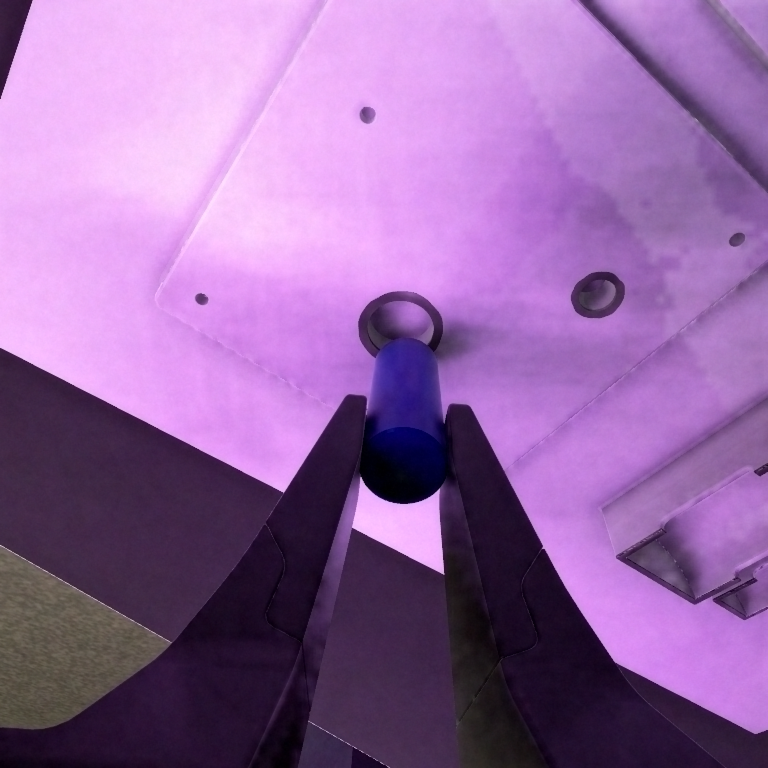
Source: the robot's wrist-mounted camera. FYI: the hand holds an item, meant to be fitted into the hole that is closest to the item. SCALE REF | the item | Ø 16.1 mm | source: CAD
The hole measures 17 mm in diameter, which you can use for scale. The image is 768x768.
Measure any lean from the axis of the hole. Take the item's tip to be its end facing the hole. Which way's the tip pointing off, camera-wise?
Away from the camera.
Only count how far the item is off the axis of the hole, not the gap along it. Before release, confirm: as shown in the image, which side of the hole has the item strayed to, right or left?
Right
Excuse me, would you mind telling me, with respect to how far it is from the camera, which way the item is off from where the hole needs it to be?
Too far from the camera
